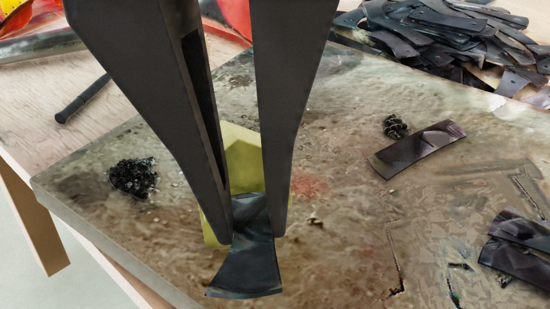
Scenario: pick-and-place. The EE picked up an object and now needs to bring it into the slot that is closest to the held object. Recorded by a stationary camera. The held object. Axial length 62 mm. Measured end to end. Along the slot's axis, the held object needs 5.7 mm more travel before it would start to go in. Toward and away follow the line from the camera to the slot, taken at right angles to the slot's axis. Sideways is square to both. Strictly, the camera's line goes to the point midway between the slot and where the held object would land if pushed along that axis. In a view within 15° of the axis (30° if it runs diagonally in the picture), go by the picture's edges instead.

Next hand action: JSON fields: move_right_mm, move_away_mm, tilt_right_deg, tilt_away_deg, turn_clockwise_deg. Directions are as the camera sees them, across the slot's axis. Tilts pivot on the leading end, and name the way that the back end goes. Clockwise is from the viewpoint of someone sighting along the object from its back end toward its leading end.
{"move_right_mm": 0.0, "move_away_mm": -0.1, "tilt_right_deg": 12, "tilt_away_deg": 0, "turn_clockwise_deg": 0}
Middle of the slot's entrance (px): (245,189)
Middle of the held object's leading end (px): (248,194)
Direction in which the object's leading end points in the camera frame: [-0.03, -0.32, 0.95]
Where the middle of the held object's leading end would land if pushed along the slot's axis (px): (245,189)
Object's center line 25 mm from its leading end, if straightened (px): (262,217)
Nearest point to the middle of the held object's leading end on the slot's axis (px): (248,193)
